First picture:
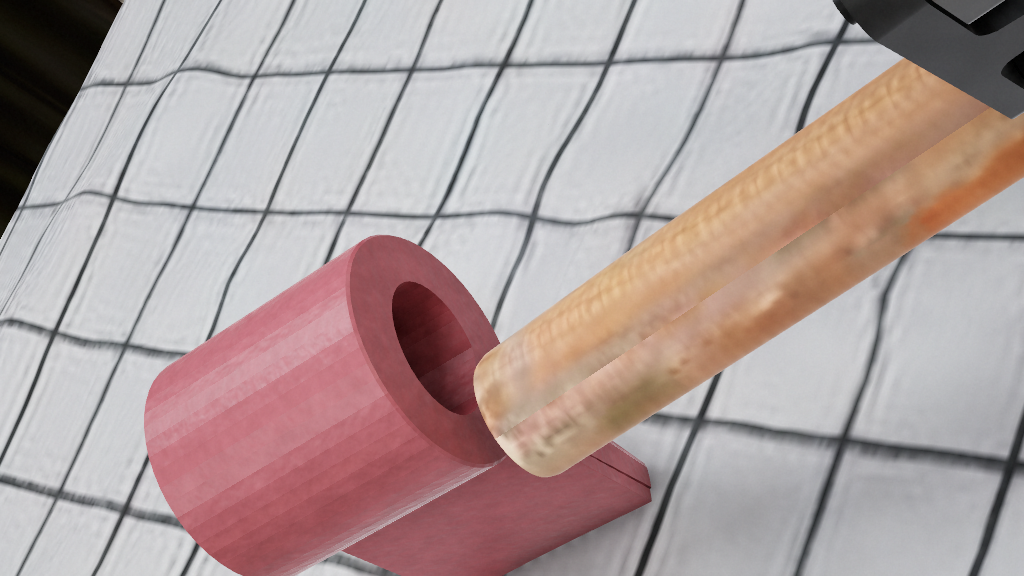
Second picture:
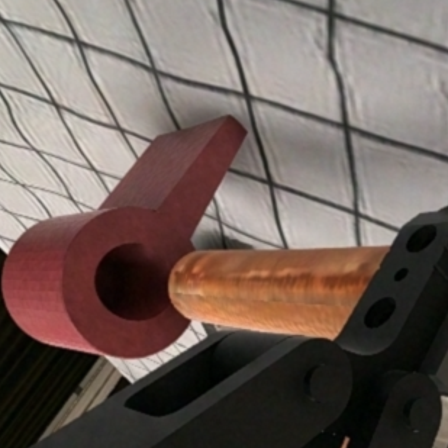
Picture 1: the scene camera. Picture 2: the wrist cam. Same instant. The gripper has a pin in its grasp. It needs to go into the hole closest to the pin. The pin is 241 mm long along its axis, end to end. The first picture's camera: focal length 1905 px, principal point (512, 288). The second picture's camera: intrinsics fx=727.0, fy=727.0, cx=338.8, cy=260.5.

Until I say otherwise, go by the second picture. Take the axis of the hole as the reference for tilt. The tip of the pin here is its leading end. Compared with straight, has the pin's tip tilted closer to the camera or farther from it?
Farther from the camera.

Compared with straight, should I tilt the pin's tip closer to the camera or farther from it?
Closer to the camera.

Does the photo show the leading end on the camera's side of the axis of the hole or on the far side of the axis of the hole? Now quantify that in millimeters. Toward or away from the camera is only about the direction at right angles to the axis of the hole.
Far side, 19.2 mm

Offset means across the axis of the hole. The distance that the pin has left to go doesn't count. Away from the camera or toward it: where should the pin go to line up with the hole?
Toward it

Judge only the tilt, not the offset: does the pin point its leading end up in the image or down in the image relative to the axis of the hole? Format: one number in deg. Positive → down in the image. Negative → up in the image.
-1
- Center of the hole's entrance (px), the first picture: (437, 347)
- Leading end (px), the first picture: (514, 419)
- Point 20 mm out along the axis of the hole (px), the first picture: (519, 298)
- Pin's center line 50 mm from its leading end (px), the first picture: (725, 276)
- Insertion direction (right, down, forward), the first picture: [-0.77, 0.47, 0.43]
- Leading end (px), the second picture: (202, 286)
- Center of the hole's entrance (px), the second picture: (136, 282)
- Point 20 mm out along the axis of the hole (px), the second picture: (167, 283)
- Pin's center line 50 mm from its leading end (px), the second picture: (286, 290)
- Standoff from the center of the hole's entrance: 8.3 mm
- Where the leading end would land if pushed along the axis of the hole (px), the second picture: (189, 285)
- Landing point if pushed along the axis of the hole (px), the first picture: (480, 439)
